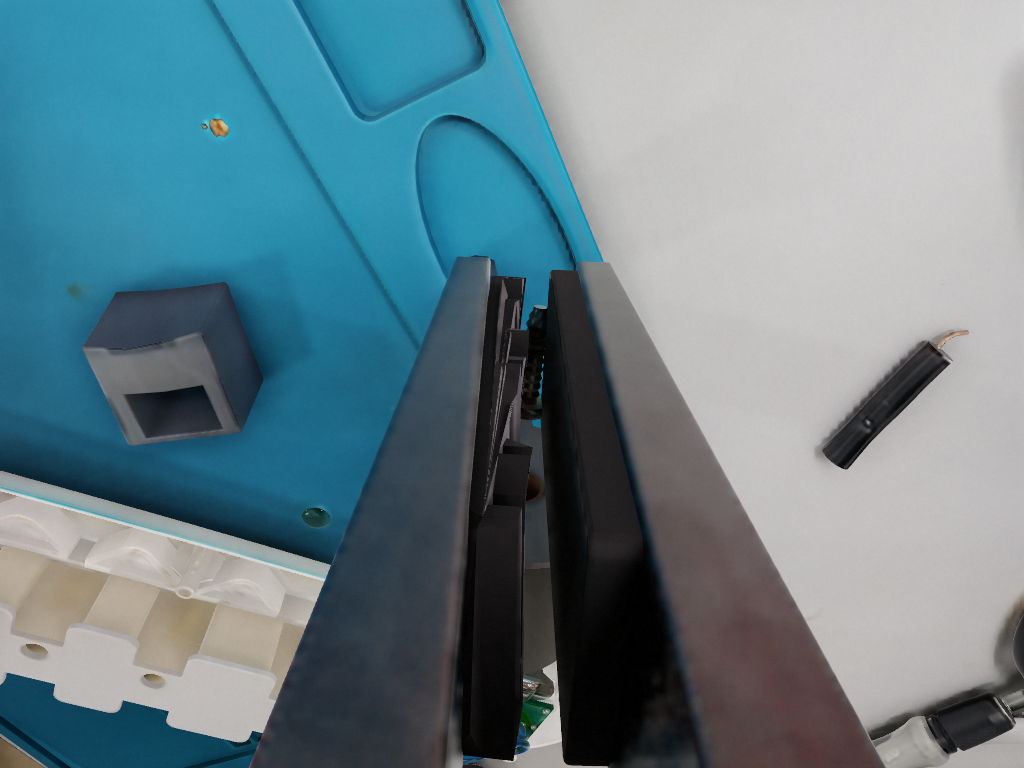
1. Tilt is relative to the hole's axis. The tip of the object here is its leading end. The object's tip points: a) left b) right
b
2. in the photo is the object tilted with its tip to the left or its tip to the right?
right
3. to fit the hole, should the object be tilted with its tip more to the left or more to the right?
left
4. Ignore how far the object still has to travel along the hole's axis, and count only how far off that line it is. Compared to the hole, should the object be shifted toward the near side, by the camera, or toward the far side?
Toward the near side, 2.5 mm.
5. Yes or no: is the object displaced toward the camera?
No
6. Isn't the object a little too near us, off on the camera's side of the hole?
No
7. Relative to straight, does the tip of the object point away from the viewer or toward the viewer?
toward
